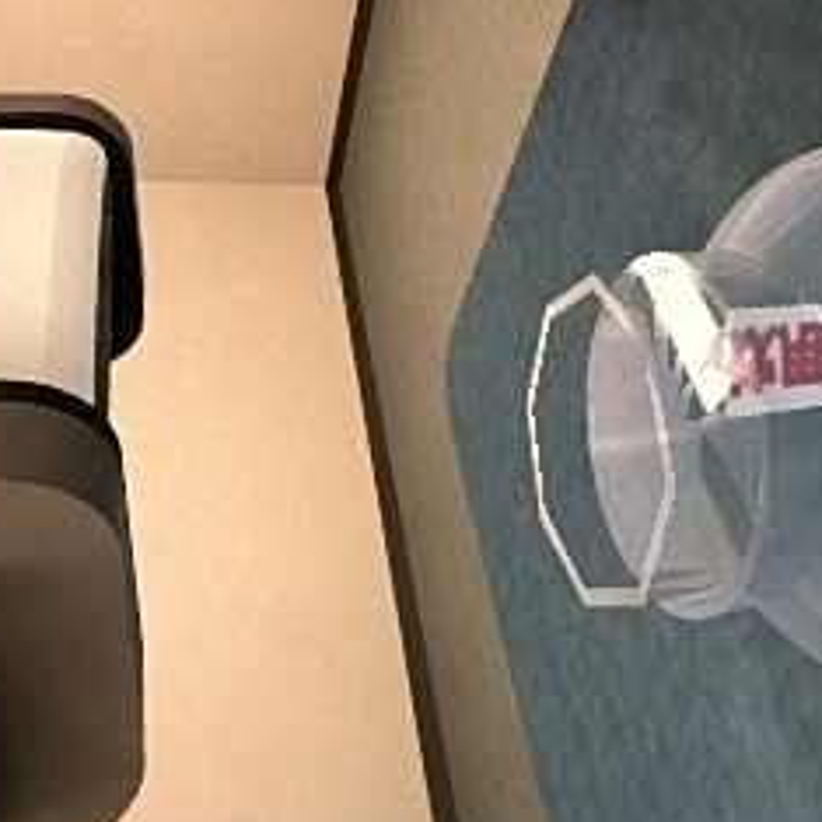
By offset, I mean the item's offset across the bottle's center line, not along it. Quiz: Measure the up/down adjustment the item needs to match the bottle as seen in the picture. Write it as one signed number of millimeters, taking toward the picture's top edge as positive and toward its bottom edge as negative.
-6.3 mm

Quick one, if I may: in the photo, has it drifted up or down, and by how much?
Up, 6.3 mm

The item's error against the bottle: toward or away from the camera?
Toward

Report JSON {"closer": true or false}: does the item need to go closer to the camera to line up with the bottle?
{"closer": false}

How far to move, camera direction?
6.3 mm away from the camera.
